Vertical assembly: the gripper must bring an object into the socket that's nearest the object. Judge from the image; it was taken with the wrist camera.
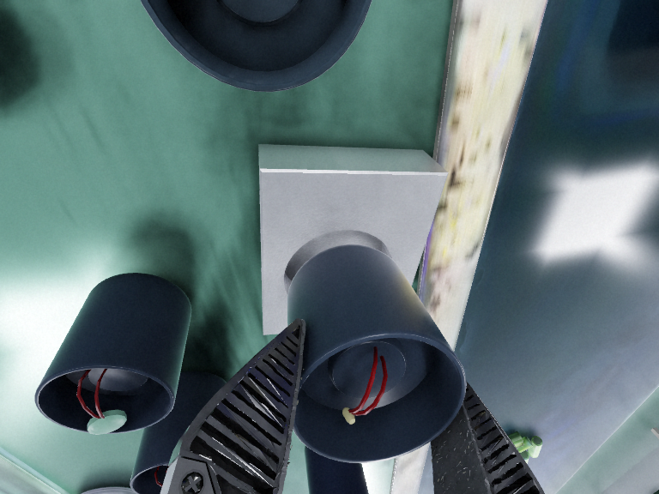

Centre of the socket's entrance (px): x=339, y=276
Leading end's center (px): x=346, y=296
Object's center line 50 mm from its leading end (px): x=367, y=365
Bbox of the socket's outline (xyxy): [283, 230, 392, 315]
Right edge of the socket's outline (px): x=392, y=259
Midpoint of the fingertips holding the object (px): x=373, y=331
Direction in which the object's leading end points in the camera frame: [-0.12, -0.42, 0.90]
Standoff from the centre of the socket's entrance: 23.3 mm
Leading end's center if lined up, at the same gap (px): x=348, y=304
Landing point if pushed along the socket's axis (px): x=338, y=268
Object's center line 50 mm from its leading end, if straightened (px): x=373, y=381
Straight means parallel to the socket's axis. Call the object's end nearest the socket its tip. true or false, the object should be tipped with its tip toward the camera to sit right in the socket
true
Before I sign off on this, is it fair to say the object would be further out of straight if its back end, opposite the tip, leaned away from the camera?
No
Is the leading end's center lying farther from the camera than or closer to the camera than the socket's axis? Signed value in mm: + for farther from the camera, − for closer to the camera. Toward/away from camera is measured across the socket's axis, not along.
-6.5
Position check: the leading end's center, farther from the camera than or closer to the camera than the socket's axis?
Closer
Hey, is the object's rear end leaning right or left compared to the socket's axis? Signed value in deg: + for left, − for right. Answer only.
1
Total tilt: 12°
